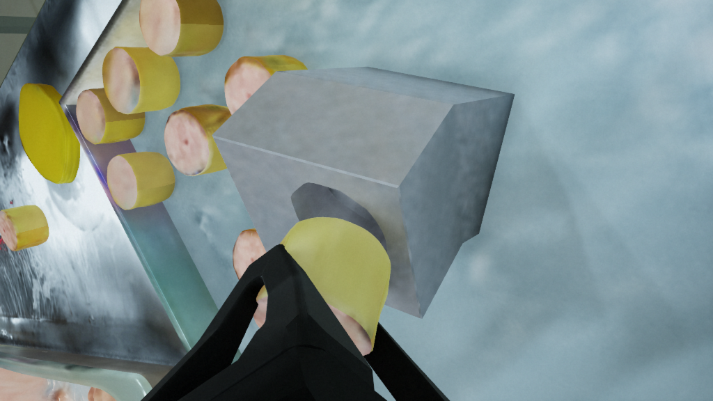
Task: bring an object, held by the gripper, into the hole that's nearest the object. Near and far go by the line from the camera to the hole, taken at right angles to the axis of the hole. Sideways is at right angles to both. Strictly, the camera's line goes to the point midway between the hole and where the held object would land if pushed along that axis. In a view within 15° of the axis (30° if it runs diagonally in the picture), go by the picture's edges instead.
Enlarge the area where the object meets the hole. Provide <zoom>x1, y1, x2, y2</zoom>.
<zoom>220, 100, 480, 360</zoom>
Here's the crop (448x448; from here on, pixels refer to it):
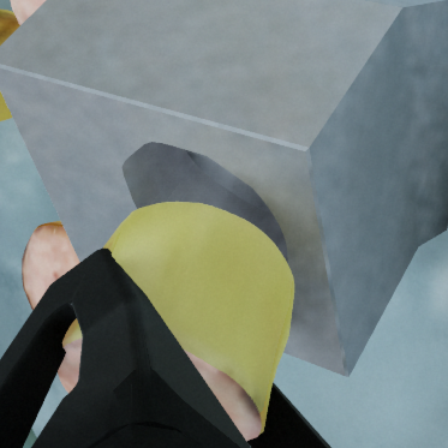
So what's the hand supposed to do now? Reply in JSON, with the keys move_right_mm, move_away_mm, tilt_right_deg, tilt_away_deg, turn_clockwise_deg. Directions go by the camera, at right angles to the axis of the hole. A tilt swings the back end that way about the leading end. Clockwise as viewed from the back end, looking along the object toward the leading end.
{"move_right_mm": -4.8, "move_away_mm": 6.5, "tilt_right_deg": -12, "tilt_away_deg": 9, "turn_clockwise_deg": 0}
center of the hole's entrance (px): (205, 215)
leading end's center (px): (208, 254)
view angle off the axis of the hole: 60°
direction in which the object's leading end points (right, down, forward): [0.26, -0.72, 0.65]
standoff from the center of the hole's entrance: 10.4 mm
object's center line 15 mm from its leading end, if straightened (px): (167, 313)
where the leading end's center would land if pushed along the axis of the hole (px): (234, 216)
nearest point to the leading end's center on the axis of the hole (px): (179, 253)
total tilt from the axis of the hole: 15°
